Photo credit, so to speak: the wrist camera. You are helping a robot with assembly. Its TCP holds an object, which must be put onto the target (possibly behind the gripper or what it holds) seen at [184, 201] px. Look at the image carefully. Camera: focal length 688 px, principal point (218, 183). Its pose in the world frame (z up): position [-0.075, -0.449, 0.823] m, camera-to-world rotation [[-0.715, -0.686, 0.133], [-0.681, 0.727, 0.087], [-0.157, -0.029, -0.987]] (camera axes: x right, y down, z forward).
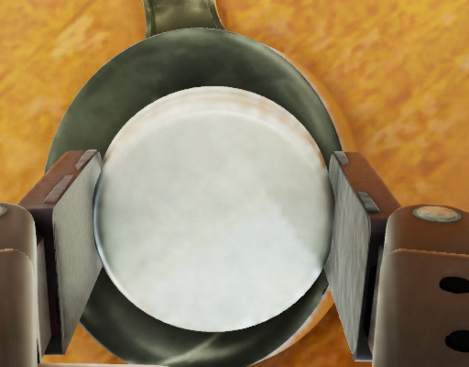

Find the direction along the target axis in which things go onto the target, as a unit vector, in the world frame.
[0.00, 0.00, -1.00]

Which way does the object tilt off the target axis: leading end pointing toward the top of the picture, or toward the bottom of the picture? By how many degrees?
18.3° up

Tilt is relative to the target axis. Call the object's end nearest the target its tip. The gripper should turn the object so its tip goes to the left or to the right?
So the tip goes to the right.

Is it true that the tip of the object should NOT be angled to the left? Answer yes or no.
yes

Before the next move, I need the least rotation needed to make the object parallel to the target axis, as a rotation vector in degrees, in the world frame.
[7, 19, 0]

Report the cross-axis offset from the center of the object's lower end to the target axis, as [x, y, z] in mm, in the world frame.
[6.1, 5.6, 0.0]

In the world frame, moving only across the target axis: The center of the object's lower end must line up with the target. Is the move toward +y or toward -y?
+y
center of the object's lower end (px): (213, 202)
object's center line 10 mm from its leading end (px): (213, 220)
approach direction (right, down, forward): [0.16, 0.03, 0.99]
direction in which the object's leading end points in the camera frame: [-0.01, -0.29, 0.96]
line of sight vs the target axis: 11.9°
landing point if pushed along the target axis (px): (223, 202)
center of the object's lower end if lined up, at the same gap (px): (170, 201)
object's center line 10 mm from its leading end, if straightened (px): (204, 202)
